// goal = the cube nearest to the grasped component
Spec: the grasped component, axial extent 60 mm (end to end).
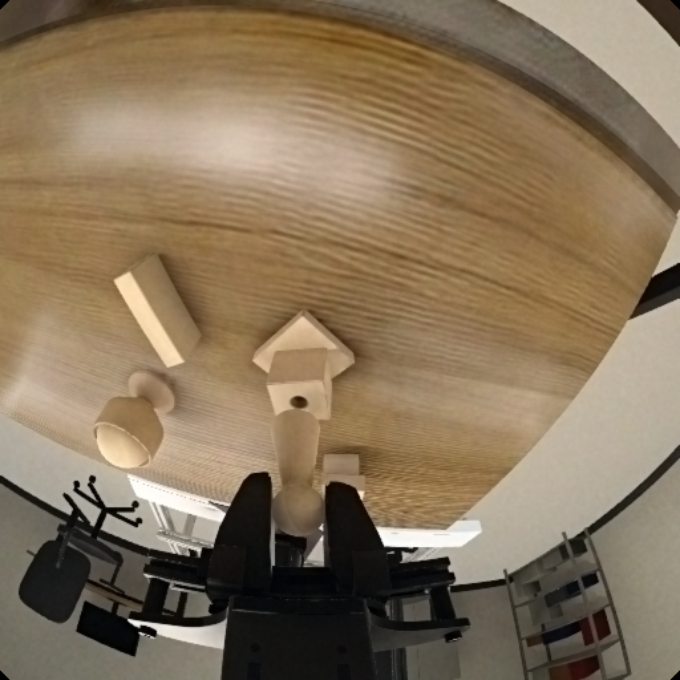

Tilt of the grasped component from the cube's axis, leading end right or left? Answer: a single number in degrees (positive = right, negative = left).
-6.1
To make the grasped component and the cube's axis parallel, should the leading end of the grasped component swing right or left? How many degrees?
Right, 6.1°
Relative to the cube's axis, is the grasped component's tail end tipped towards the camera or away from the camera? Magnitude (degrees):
Towards, 11.0°
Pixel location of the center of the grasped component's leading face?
(295,428)
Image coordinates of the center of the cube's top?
(298,402)
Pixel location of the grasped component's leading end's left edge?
(270,426)
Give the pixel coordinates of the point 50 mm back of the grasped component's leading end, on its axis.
(298,509)
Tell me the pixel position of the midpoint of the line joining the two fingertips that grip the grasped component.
(299,492)
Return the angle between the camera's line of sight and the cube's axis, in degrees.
45.2°
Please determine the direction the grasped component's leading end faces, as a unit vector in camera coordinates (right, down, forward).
[-0.13, -0.40, 0.91]
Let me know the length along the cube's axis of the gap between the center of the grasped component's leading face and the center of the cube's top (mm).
19 mm
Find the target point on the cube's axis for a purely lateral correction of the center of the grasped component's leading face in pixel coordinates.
(295,428)
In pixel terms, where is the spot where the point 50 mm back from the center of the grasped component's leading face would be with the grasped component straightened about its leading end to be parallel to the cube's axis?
(283,520)
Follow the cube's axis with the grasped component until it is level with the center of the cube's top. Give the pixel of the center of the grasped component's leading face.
(298,402)
